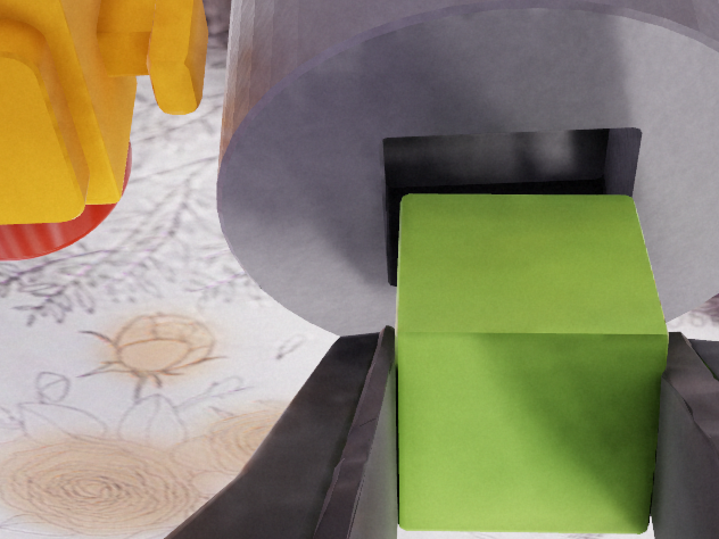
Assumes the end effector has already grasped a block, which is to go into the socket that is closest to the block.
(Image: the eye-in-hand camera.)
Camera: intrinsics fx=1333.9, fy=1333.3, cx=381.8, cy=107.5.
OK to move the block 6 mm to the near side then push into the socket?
Not yet. Swing the block's tail end 21 deg to the far side, pivoting on its leading end. Then make that move, and guide it straight in.
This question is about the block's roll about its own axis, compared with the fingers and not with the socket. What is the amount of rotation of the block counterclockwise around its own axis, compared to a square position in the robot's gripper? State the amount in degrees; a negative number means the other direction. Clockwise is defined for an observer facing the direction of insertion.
-1
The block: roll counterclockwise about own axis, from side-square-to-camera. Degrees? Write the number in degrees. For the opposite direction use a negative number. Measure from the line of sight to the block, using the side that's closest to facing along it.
-6
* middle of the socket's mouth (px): [506, 212]
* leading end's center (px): [513, 287]
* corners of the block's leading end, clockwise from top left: [400, 190], [634, 191], [618, 377], [402, 375]
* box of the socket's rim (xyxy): [378, 126, 643, 287]
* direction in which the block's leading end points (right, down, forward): [0.03, -0.46, 0.89]
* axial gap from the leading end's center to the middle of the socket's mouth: 6 mm
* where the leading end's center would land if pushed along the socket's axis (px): [509, 244]
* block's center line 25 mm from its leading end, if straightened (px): [534, 498]
